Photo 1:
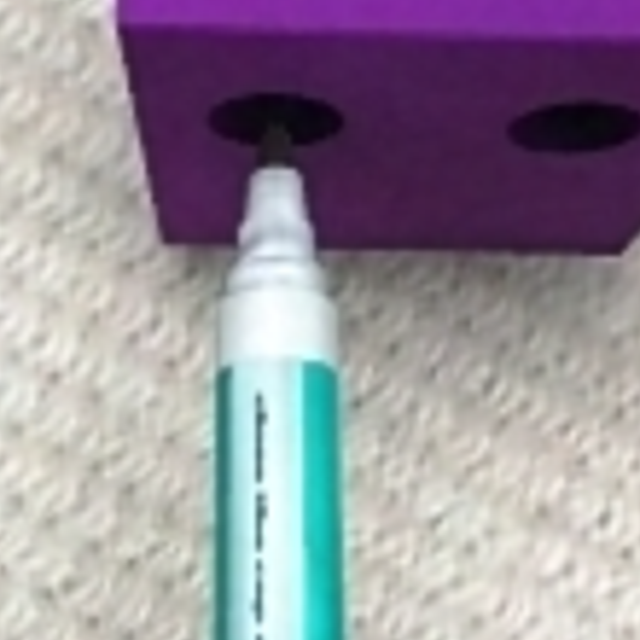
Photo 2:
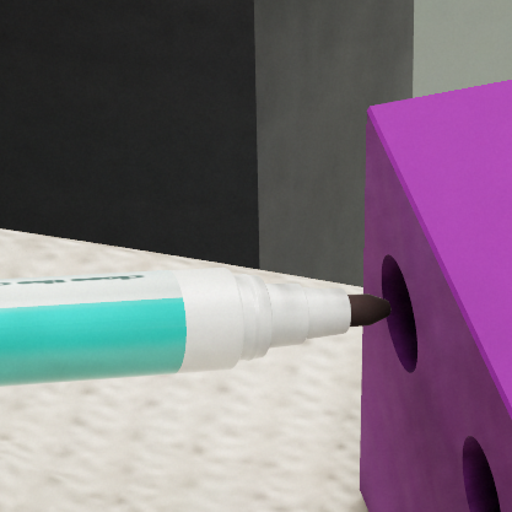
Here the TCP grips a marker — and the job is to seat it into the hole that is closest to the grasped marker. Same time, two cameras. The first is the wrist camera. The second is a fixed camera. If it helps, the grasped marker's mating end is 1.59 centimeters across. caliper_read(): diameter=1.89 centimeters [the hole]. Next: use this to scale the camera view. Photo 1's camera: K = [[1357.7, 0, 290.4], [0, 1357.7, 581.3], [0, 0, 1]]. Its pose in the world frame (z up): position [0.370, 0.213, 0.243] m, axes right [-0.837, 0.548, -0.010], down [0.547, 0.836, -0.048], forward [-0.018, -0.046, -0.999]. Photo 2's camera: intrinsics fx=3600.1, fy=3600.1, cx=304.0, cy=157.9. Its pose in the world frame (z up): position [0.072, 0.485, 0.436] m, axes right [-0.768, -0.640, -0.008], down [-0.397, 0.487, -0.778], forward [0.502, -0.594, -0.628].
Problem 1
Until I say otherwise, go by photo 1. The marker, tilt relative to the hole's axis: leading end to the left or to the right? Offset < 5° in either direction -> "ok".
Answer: ok
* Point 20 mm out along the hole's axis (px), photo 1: (273, 267)
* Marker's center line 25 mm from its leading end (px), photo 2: (238, 317)
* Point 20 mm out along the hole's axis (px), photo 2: (276, 338)
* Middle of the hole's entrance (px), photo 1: (274, 121)
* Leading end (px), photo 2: (389, 308)
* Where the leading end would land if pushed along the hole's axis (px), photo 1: (275, 116)
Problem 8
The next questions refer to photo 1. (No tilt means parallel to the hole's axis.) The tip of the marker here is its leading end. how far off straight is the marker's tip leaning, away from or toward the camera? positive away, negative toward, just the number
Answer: +11.0°
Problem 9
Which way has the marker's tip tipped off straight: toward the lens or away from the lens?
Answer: Away from the lens, by 11.0°.
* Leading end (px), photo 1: (275, 128)
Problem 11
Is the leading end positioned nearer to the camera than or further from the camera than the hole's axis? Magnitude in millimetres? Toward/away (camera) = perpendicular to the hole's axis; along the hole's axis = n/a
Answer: Nearer, 1.7 mm
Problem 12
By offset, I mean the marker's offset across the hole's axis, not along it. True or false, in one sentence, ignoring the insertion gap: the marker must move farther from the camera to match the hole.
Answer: True, it must move farther from the camera.
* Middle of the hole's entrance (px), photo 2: (399, 313)
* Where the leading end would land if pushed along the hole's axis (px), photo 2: (399, 306)
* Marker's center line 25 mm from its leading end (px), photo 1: (276, 300)
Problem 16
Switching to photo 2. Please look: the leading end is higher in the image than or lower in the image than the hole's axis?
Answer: Higher
